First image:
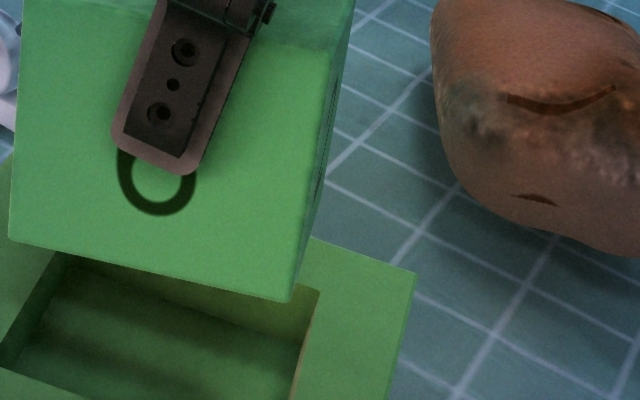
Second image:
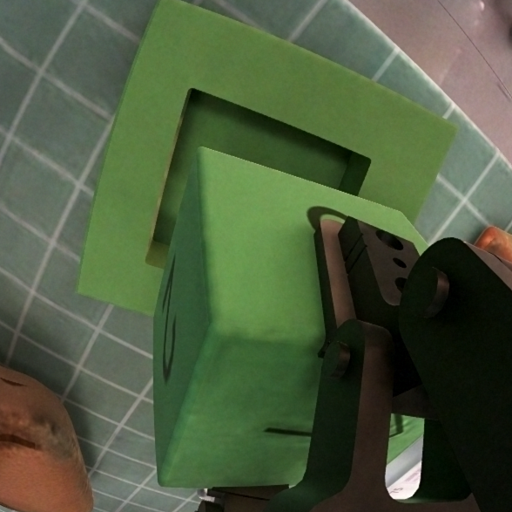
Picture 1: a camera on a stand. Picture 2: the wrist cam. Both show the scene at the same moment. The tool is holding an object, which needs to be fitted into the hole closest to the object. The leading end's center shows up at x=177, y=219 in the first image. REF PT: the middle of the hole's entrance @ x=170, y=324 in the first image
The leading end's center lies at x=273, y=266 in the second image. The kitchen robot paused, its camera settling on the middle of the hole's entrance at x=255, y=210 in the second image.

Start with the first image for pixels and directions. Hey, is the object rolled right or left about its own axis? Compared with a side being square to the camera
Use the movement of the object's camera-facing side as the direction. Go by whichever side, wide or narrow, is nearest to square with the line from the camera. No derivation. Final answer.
left
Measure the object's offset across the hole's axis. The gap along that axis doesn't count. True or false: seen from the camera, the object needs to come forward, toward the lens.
True
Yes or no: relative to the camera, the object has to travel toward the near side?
Yes
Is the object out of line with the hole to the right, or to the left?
left
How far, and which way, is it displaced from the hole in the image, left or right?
5 mm left
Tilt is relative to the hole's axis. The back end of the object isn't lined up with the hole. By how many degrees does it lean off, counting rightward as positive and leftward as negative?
-6°
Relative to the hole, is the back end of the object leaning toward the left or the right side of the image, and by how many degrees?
Toward the left side, 6 degrees
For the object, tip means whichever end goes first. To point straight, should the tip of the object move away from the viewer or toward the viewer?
away
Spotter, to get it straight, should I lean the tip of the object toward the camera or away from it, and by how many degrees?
Away from the camera, 11°
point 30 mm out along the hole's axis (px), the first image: x=191, y=241
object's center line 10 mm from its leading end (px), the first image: x=182, y=185
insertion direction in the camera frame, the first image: [-0.26, 0.79, 0.56]
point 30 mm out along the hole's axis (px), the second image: x=263, y=242
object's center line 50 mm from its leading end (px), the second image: x=313, y=392
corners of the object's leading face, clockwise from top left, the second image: x=198, y=143, x=408, y=211, x=321, y=341, x=142, y=314
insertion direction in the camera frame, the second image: [-0.21, -0.34, 0.92]
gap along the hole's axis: 30 mm
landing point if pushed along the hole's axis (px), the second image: x=262, y=231
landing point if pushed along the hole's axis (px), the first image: x=157, y=301
